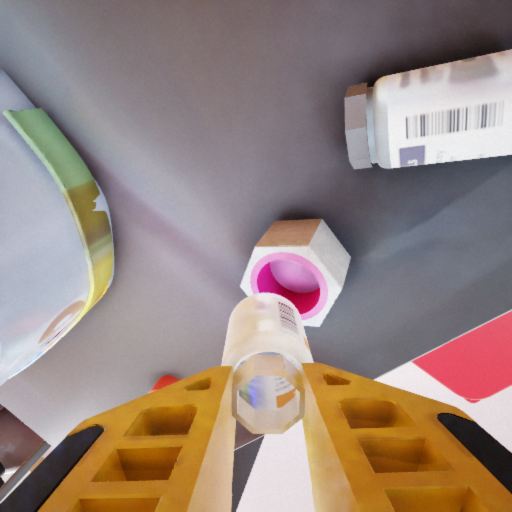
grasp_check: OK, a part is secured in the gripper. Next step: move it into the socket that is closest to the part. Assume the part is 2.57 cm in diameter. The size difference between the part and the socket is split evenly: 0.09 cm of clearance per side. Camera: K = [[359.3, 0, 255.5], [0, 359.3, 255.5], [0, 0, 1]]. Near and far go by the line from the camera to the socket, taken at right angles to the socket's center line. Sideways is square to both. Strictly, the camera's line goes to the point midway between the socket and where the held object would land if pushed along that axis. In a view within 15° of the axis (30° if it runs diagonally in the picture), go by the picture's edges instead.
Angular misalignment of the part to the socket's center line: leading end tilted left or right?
Left

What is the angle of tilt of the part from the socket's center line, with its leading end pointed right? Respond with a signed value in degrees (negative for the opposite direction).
-13

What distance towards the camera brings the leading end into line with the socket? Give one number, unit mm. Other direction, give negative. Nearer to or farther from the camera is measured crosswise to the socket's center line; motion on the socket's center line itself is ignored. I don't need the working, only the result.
-2.4

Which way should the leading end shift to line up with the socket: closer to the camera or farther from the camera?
Farther

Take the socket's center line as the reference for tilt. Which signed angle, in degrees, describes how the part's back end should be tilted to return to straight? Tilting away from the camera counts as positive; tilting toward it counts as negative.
+21°

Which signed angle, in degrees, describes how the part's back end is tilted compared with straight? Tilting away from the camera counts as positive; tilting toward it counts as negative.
-21°

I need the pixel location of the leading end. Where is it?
(265, 325)

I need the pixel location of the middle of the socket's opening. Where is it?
(287, 288)

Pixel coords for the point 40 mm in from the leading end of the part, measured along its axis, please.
(268, 397)

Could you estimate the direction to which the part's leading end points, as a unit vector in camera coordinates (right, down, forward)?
[0.00, -0.25, 0.97]

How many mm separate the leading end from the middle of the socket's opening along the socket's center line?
29.2 mm

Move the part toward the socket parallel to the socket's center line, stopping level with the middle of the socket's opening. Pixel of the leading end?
(287, 282)

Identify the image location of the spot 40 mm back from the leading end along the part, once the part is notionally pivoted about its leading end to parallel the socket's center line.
(215, 419)

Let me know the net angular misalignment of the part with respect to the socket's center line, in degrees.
24°
